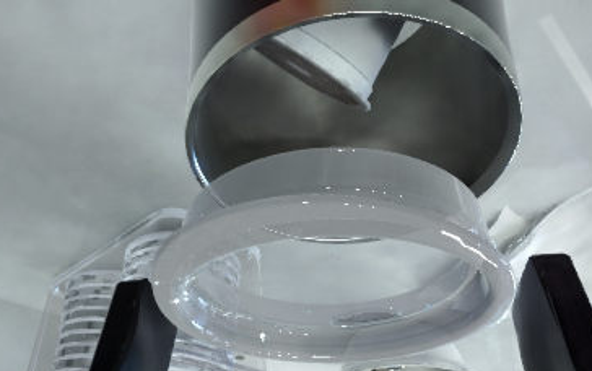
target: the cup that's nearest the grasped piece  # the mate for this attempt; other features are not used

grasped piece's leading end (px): (331, 246)
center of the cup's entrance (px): (348, 160)
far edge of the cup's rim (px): (349, 241)
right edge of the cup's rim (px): (509, 150)
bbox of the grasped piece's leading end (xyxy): [181, 146, 484, 304]
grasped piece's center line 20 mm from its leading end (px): (333, 322)
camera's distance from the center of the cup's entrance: 12.2 cm
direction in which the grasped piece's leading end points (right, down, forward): [0.02, -0.88, 0.48]
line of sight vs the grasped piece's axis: 59 deg
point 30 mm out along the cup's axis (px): (353, 269)
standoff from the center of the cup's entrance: 17.7 mm
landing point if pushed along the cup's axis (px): (329, 188)

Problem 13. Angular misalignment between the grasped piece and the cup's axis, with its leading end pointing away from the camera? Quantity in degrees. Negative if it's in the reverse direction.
0

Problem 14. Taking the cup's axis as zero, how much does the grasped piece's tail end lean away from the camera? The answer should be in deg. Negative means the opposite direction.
0

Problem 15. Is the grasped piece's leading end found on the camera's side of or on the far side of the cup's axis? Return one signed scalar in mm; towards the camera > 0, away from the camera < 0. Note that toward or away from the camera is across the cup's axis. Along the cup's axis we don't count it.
-10.6
